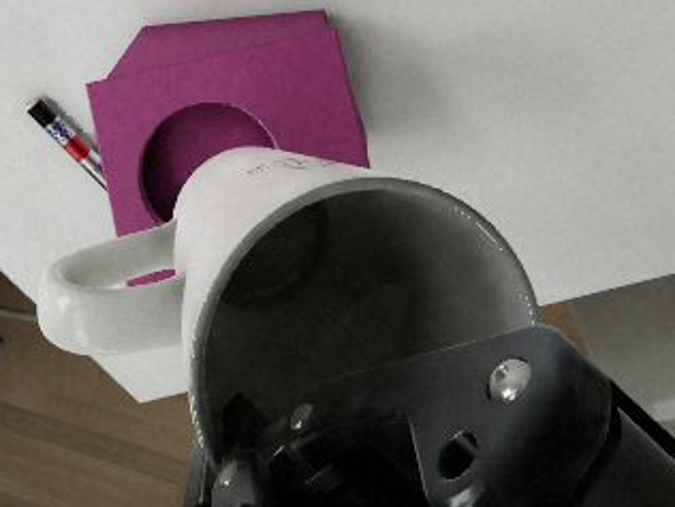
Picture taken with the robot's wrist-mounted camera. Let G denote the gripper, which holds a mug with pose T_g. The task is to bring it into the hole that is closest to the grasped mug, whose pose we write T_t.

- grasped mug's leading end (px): [250, 225]
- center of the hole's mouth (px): [210, 174]
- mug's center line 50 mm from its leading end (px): [281, 259]
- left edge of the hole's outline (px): [137, 174]
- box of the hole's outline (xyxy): [137, 101, 283, 249]
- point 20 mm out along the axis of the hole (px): [210, 179]

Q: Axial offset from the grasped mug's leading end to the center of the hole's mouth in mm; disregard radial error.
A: Hard to tell when looking along the axis: roughly 16 to 46 mm. A look from the side would settle it.
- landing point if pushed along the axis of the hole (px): [246, 212]

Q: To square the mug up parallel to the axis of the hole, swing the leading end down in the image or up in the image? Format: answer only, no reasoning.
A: down

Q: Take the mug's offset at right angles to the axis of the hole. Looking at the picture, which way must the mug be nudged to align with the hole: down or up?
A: Up

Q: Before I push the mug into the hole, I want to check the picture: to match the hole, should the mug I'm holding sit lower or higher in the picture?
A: higher

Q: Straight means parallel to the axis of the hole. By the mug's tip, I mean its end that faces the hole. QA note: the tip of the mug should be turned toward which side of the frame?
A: Right
